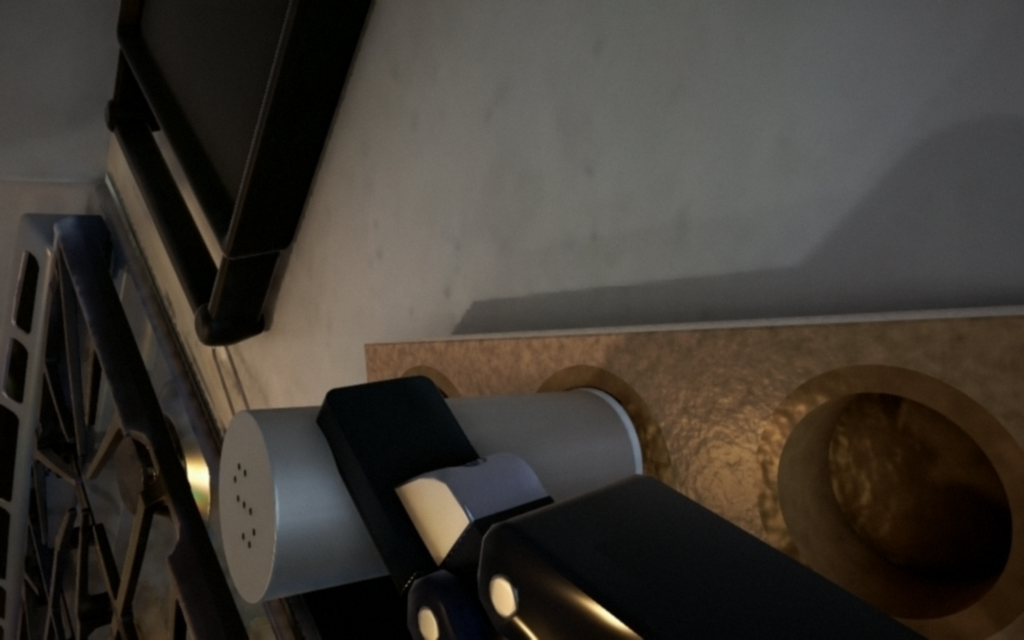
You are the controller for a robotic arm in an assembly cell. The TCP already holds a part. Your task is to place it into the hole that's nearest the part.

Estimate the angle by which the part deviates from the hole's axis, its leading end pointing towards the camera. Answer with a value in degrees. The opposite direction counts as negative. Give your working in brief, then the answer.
Leading end at (592, 458)
50 mm back along its center line: (400, 485)
If it were straight, that would be at (413, 509)
The difference has a component of 8.1 px away from the camera
At about 2.79 px/mm, that's 8.1 / 2.79 = 2.9 mm
Its back end leans asin(2.9 / 50) = 3° that way, so its leading end points towards the camera
So: 3
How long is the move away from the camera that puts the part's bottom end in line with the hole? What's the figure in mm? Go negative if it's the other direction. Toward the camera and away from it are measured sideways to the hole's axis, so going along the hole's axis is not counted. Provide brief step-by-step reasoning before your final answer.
Leading end at (592, 458), hole at (590, 465)
Gap along the axis ≈ 3.5 mm
Pushed straight in, it lands at (602, 455)
Its miss has a component of 13.9 px towards the camera
Scale that way ≈ 3.01 px/mm
Offset = 13.9 / 3.01 = 4.6 mm
So: 4.6
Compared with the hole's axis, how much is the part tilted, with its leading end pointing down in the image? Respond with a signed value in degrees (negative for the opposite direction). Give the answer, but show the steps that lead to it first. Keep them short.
Leading end at (592, 458)
50 mm back along its center line: (400, 485)
If it were straight, that would be at (413, 509)
The difference has a component of 27.6 px up in the image
At about 5.33 px/mm, that's 27.6 / 5.33 = 5.2 mm
Its back end leans asin(5.2 / 50) = 6° that way, so its leading end points down in the image
So: 6
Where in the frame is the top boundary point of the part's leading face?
(576, 390)
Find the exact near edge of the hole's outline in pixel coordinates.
(650, 447)
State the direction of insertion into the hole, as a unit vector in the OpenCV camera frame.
[0.74, -0.07, 0.66]
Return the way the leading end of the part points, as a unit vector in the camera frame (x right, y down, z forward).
[0.80, 0.01, 0.60]
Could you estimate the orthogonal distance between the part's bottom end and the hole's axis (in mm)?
4.8 mm
